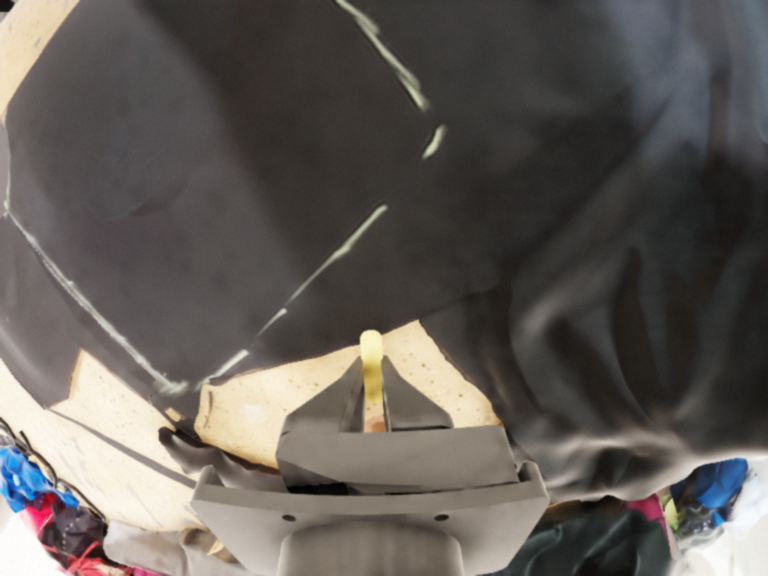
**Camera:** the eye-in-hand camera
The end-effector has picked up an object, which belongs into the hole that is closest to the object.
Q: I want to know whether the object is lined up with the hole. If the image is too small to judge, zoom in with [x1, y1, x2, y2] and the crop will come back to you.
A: [300, 340, 430, 470]
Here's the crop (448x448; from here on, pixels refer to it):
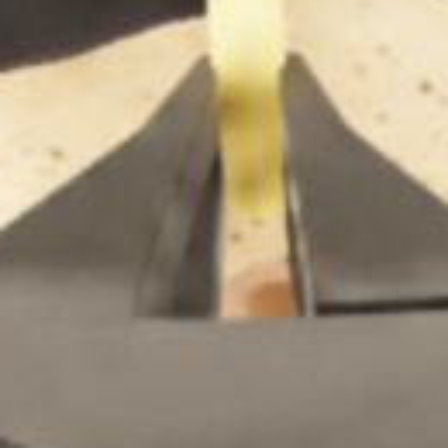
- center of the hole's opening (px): [279, 308]
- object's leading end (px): [257, 209]
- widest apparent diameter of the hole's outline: 76 px
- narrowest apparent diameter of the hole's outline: 55 px
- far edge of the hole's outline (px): [277, 281]
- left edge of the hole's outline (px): [241, 310]
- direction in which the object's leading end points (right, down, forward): [0.04, 0.96, 0.27]
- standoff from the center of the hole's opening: 21.2 mm
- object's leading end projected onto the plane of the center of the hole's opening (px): [264, 302]
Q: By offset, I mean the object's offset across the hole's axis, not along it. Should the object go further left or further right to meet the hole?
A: right
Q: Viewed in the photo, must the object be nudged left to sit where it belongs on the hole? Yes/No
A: No
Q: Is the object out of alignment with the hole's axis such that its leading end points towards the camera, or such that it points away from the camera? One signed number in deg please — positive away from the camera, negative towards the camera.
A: -9
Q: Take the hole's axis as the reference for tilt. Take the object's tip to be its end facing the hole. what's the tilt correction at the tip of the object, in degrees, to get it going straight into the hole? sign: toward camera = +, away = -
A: -9°
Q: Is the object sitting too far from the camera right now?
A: Yes
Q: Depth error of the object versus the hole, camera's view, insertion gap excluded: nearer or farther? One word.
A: farther
